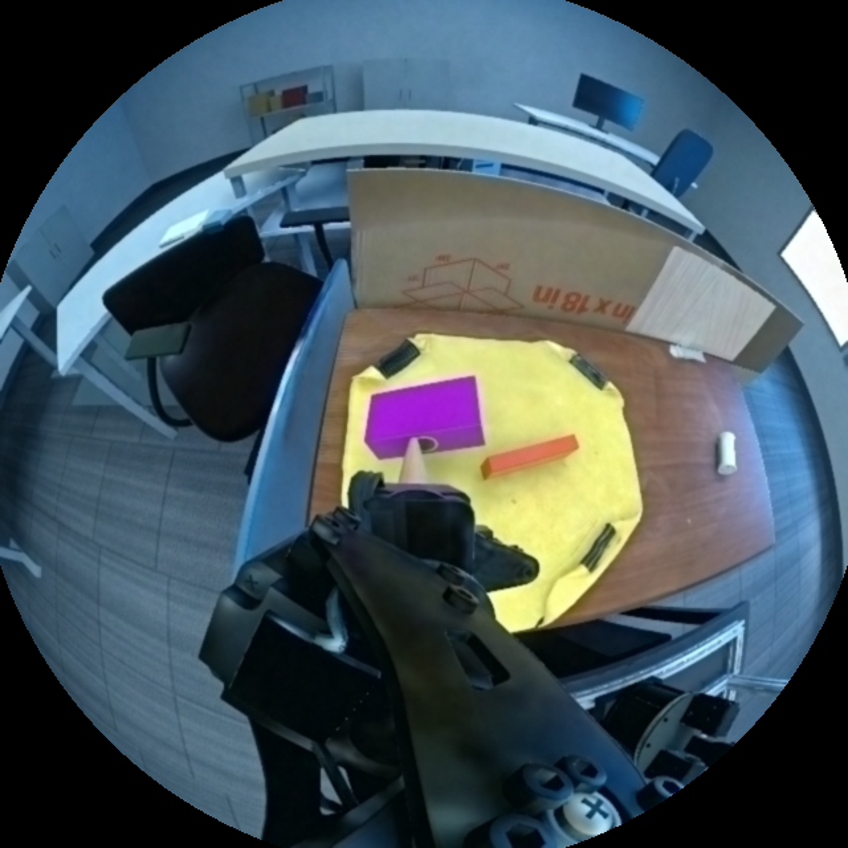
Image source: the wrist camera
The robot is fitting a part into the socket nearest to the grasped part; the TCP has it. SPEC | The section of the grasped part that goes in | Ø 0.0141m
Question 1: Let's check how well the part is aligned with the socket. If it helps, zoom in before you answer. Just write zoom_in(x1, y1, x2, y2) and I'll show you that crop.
zoom_in(350, 370, 490, 510)
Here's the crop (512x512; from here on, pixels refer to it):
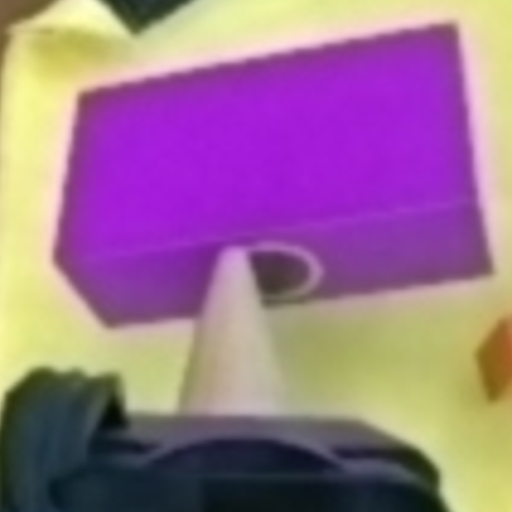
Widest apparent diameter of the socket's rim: 82 px
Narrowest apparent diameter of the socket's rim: 44 px
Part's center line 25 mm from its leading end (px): (229, 385)
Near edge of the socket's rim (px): (272, 249)

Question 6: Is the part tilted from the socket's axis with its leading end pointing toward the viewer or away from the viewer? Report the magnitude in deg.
Toward, 9.0°

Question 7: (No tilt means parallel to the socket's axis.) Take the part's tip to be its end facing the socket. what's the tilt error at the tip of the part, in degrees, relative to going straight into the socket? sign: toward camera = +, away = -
+9.0°
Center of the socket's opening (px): (271, 272)

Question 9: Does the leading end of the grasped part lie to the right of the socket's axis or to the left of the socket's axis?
Left

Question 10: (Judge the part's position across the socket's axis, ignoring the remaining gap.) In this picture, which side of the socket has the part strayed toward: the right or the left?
It has strayed toward the left.
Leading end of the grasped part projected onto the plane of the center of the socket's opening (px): (233, 247)
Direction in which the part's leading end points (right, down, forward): [0.02, -0.89, 0.46]
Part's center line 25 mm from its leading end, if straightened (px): (228, 376)
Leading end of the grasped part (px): (233, 248)

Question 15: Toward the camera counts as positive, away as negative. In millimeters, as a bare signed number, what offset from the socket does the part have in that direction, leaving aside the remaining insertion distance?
7.9
